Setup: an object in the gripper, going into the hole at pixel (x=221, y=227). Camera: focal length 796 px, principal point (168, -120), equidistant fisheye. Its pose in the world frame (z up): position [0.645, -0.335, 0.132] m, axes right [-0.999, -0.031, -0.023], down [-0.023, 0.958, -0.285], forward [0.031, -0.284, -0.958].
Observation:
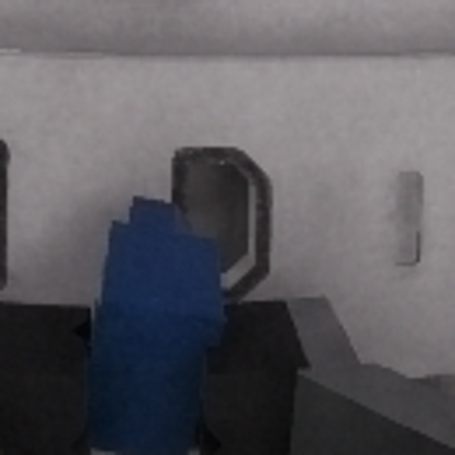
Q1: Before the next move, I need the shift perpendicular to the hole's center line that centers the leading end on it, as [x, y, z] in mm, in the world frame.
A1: [-9.4, -2.9, 0.0]
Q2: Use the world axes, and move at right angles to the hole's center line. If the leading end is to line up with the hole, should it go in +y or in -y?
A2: -y
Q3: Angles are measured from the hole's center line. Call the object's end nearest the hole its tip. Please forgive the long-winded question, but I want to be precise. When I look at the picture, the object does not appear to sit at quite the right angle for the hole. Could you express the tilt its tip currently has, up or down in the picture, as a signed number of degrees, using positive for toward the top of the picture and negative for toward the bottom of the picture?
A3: +20°
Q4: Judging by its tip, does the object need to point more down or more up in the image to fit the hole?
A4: down
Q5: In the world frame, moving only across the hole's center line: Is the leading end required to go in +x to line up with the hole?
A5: no
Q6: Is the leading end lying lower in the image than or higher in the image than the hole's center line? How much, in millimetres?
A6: 2.6 mm lower
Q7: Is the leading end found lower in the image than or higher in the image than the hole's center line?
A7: lower
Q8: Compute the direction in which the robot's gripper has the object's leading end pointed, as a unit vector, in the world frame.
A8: [-0.01, -0.35, -0.94]
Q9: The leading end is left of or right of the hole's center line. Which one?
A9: left
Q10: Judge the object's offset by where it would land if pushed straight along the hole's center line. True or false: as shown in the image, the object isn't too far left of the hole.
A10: False
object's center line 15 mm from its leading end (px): (144, 323)
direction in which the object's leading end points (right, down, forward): [0.04, -0.07, 1.00]
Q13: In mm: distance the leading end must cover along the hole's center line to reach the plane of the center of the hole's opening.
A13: Can't tell exactly from nearly end-on: roughly 6 to 18 mm. A side view would help.
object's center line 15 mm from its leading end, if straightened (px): (146, 282)
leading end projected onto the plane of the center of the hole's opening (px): (155, 244)
